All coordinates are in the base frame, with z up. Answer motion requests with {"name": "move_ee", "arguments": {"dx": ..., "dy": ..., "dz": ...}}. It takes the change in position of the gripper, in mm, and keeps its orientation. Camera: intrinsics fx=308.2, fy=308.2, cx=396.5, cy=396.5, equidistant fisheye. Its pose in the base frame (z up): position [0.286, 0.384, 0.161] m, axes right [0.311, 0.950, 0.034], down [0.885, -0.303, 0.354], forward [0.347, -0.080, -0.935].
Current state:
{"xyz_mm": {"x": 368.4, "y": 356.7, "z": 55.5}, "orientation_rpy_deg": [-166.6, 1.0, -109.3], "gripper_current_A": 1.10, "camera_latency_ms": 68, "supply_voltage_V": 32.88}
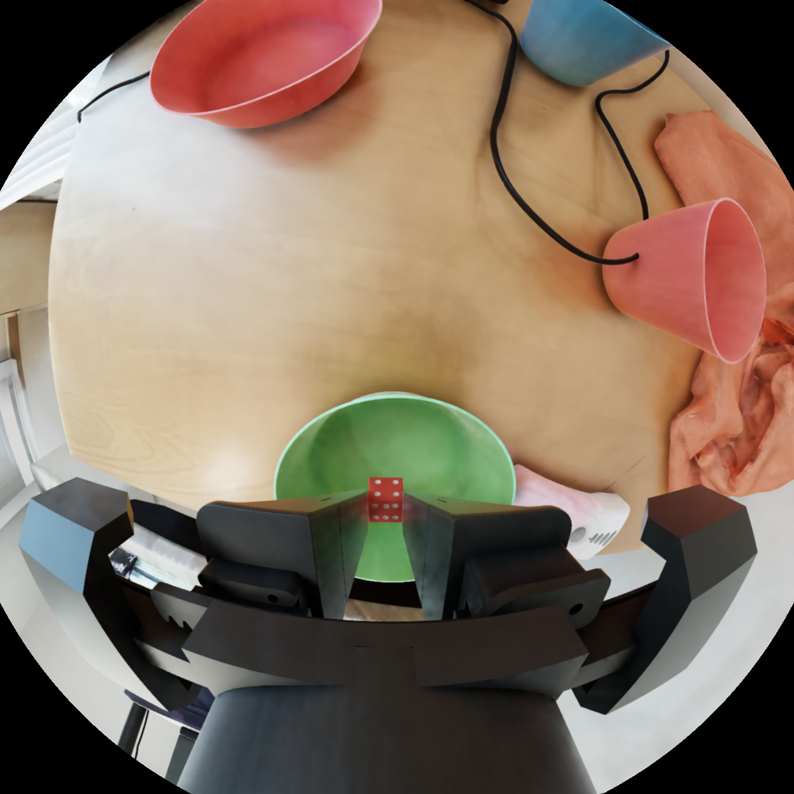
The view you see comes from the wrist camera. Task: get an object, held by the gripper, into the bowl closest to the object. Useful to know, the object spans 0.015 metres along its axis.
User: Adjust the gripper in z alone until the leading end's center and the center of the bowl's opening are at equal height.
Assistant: {"name": "move_ee", "arguments": {"dx": 0.0, "dy": 0.0, "dz": -1.7}}
